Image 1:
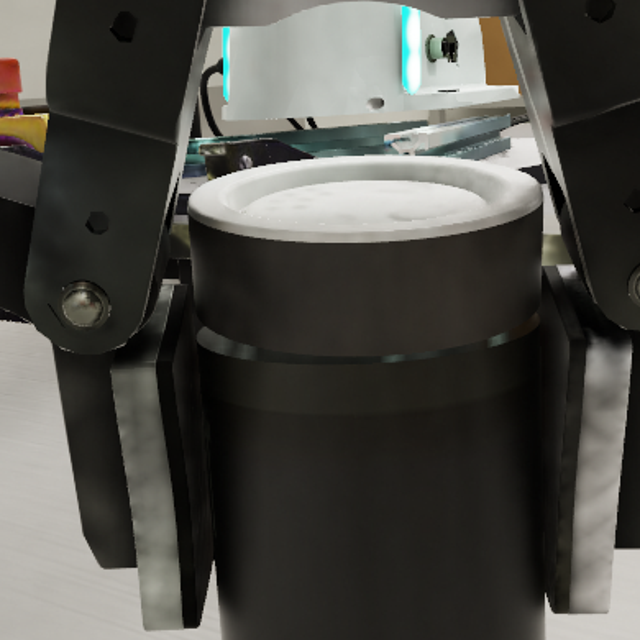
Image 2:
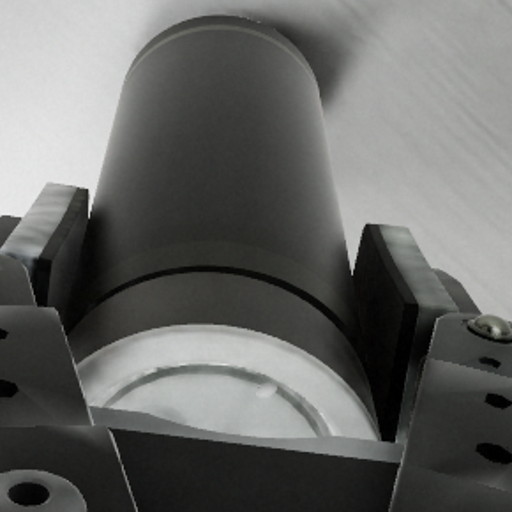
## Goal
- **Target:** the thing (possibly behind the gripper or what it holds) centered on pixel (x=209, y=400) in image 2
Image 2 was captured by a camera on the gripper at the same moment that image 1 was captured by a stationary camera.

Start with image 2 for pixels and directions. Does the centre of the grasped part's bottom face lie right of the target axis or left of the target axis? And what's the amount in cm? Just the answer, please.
0.0 cm

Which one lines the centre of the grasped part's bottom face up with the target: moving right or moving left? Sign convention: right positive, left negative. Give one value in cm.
0.0

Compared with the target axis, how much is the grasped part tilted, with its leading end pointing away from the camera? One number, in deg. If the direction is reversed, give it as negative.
+7

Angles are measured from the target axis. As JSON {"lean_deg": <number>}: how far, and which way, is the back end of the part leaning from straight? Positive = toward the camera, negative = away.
{"lean_deg": 7}

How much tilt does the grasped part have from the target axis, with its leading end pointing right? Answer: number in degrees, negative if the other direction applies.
+1
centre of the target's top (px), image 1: x=367, y=323
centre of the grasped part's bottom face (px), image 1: x=367, y=297
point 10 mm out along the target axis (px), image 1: x=362, y=239
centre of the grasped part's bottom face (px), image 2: x=207, y=420
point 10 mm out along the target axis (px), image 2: x=207, y=458
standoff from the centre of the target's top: 0.3 cm
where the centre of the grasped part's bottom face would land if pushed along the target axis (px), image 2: x=207, y=403
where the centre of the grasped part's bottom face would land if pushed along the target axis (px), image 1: x=368, y=322
